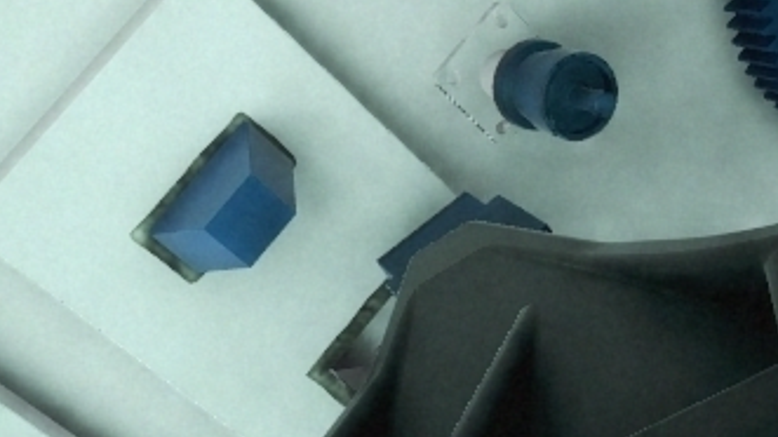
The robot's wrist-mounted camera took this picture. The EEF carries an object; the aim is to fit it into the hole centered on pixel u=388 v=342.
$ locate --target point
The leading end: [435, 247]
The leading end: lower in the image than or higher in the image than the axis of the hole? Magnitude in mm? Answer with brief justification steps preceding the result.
Leading end at [435, 247], hole at [388, 342]
Gap along the axis ≈ 3.0 mm
Pushed straight in, it lands at [427, 242]
Its miss has a component of 95.6 px up in the image
Scale that way ≈ 6.11 px/mm
Offset = 95.6 / 6.11 = 15.6 mm
So: Higher, 15.6 mm
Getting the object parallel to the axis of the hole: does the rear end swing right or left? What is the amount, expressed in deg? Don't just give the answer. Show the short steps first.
Leading end at [435, 247]
10 mm back along its center line: [460, 266]
If it were straight, that would be at [464, 264]
The difference has a component of 3.5 px left
At about 6.19 px/mm, that's 3.5 / 6.19 = 0.6 mm
Its rear end leans asin(0.6 / 10) = 3° that way, so its leading end points right
So: Right, 3°
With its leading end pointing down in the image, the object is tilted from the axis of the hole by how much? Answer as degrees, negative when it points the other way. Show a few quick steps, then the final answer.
Leading end at [435, 247]
10 mm back along its center line: [460, 266]
If it were straight, that would be at [464, 264]
The difference has a component of 2.0 px down in the image
At about 6.54 px/mm, that's 2.0 / 6.54 = 0.3 mm
Its rear end leans asin(0.3 / 10) = 2° that way, so its leading end points up in the image
So: -2
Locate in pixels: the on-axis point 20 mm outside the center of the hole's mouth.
[442, 388]
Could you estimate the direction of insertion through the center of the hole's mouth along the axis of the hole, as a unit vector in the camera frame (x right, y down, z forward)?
[-0.39, -0.19, 0.90]
